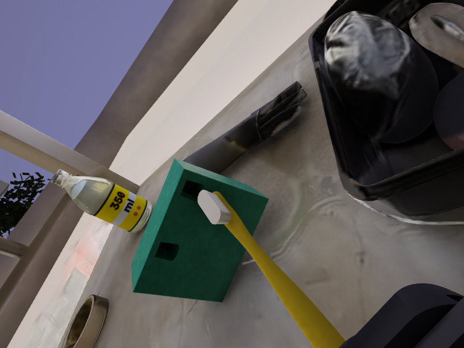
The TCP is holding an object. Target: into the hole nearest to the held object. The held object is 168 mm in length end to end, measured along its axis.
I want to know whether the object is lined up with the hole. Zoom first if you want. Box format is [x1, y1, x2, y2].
[160, 150, 260, 250]
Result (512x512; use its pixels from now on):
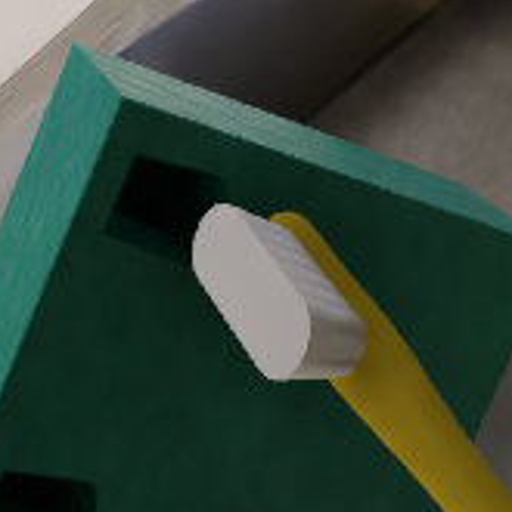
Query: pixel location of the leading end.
[239, 227]
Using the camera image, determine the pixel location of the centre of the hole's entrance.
[170, 210]
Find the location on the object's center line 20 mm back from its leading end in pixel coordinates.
[306, 316]
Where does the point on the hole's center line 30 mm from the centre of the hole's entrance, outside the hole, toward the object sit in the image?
[228, 285]
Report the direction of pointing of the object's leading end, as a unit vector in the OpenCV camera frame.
[-0.48, -0.50, 0.72]
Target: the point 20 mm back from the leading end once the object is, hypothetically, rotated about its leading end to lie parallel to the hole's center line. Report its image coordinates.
[287, 281]
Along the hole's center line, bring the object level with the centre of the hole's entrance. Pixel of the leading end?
[205, 188]
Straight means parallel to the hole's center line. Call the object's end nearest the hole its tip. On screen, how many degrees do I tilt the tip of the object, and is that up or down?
16°, down
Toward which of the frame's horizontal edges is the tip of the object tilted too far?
Toward the top edge
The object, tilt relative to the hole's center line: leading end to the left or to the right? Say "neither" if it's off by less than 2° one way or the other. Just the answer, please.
Left
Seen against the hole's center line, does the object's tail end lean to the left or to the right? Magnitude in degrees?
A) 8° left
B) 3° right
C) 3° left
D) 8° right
D
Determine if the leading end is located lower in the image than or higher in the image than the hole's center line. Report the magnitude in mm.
Higher, 2.6 mm
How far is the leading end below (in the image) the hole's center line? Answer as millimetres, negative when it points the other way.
-2.6
